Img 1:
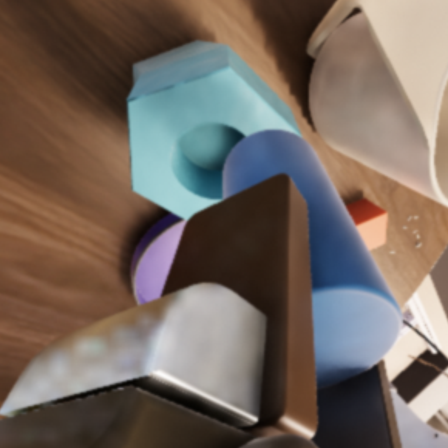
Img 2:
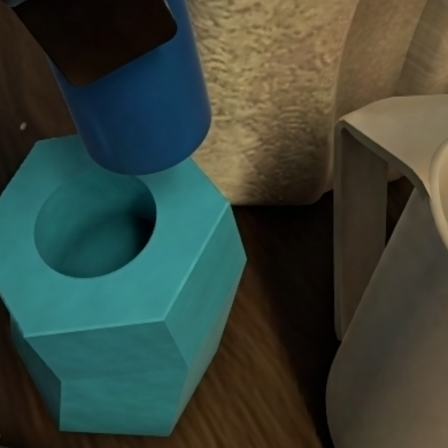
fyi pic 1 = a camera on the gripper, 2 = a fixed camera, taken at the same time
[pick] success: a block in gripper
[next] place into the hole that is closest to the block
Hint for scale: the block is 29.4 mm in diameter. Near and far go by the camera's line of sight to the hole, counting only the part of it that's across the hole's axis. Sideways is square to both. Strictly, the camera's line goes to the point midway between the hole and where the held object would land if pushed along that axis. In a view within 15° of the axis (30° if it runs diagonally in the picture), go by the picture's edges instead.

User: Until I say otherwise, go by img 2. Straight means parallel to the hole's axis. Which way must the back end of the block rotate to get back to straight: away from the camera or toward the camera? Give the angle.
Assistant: Toward the camera, 2.8°
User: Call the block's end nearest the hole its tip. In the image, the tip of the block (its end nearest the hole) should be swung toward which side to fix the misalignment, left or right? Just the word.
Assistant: right
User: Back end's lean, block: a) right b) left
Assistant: a
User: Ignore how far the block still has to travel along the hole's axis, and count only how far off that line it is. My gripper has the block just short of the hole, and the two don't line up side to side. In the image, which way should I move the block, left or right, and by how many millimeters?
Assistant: Left, 21 mm
